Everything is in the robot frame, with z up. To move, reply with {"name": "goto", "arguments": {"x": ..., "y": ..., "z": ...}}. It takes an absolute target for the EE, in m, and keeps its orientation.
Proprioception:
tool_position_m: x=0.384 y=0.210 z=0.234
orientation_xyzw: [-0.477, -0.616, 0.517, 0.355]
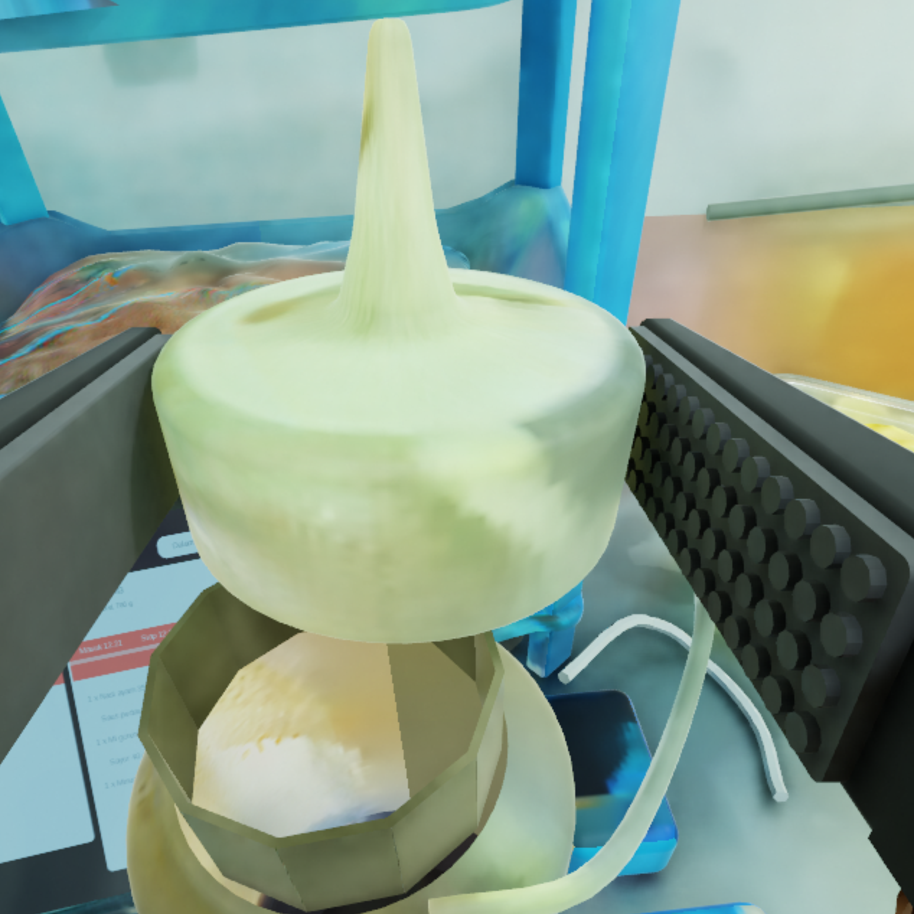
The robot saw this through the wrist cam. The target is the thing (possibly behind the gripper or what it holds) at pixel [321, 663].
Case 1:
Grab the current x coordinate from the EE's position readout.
0.384
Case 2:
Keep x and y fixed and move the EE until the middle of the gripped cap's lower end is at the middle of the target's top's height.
{"name": "goto", "arguments": {"x": 0.384, "y": 0.210, "z": 0.214}}
